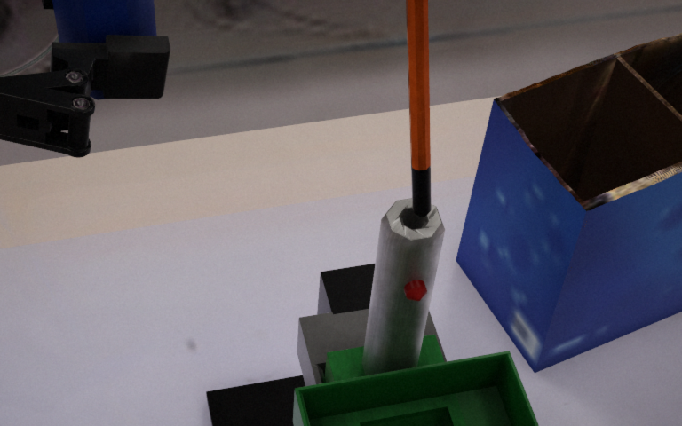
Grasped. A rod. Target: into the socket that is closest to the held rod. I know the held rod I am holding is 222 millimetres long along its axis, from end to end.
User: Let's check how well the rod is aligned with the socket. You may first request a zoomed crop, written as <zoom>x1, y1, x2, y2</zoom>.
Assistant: <zoom>380, 150, 480, 250</zoom>
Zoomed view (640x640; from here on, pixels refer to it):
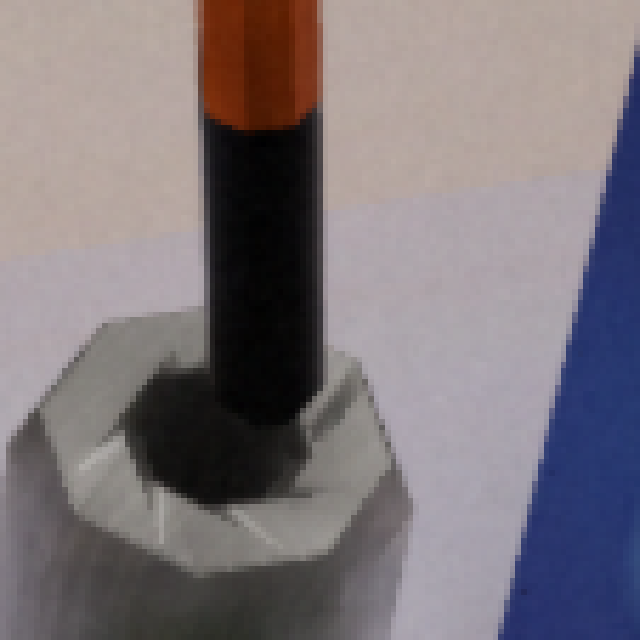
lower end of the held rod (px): (266, 408)
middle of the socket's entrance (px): (217, 435)
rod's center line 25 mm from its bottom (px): (260, 121)
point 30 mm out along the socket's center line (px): (272, 111)
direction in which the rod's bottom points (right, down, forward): [0.07, 0.69, 0.72]
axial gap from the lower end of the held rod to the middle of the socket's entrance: 2.3 mm
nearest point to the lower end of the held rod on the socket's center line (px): (221, 411)
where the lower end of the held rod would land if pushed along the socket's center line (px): (262, 432)

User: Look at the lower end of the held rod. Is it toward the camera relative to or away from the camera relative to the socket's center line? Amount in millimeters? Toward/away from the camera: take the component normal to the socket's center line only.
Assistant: away, 0.9 mm

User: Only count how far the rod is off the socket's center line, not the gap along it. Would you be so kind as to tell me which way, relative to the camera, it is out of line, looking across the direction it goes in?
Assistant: Away from the camera

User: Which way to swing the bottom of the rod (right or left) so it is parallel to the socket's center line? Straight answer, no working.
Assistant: left

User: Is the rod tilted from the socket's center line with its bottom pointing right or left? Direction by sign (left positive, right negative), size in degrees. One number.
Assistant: -7.7

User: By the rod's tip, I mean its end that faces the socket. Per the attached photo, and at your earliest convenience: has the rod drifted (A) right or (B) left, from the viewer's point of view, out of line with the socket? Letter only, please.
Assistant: A

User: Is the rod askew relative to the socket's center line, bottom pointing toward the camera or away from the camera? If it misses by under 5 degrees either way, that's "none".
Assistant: none

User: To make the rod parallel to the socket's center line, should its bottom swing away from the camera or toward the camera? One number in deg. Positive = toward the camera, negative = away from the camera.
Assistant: -2.2
